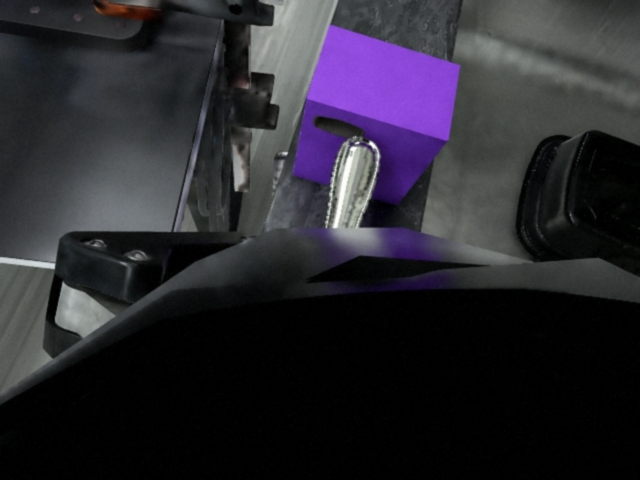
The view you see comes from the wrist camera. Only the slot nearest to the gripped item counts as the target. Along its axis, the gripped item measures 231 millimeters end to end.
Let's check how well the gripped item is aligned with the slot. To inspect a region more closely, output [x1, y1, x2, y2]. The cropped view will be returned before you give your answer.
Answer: [240, 110, 400, 270]
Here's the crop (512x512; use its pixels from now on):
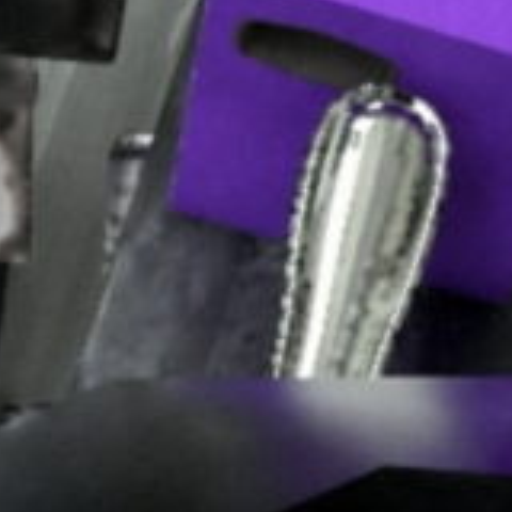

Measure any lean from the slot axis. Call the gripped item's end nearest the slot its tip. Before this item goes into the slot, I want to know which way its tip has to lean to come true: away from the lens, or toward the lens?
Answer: Away from the lens

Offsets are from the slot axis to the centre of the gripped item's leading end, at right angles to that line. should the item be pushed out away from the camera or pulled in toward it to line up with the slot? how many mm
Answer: pulled in toward the camera, 1.2 mm

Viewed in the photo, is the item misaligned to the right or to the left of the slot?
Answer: Right

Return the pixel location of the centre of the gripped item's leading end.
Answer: (394, 93)

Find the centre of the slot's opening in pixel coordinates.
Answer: (316, 57)

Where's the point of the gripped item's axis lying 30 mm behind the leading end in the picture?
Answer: (344, 288)

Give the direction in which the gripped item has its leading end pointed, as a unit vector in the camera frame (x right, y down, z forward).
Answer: [0.25, -0.94, 0.23]

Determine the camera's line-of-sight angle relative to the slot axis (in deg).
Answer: 54.3°

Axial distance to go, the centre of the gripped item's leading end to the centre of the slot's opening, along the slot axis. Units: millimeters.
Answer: 1.7 mm

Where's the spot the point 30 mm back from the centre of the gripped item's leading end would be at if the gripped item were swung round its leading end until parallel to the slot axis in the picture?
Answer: (349, 278)

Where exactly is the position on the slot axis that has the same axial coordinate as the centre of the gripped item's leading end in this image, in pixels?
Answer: (313, 67)

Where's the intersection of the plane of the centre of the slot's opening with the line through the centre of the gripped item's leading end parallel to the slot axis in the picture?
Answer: (397, 83)
